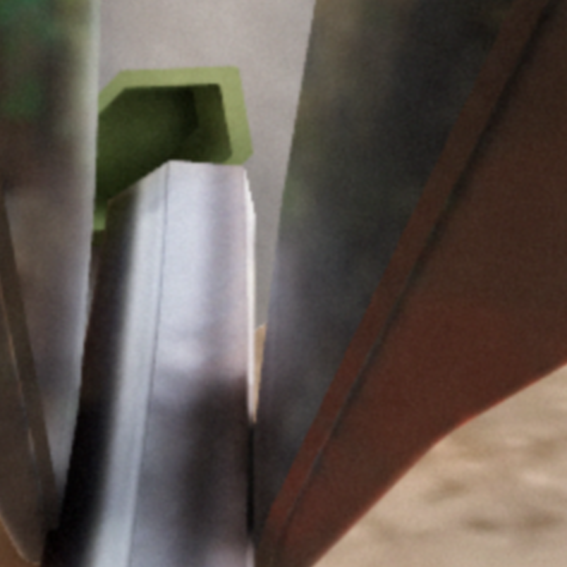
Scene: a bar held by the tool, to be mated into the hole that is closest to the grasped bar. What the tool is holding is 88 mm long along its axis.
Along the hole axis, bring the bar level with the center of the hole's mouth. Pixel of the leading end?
(173, 193)
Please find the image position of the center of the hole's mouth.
(141, 158)
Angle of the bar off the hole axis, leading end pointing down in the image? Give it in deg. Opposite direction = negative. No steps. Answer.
-11
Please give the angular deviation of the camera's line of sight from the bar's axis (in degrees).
30 degrees
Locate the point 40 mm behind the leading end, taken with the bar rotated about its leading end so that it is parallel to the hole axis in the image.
(359, 392)
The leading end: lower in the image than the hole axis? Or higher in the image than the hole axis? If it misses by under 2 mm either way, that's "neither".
lower
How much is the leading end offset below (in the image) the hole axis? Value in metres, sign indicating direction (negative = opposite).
0.0036
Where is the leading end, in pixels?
(180, 201)
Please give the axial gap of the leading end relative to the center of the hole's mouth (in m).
0.0025 m
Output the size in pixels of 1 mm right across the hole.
10.1
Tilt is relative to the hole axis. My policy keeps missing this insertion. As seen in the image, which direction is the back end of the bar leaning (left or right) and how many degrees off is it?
Left, 18 degrees
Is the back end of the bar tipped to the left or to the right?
left
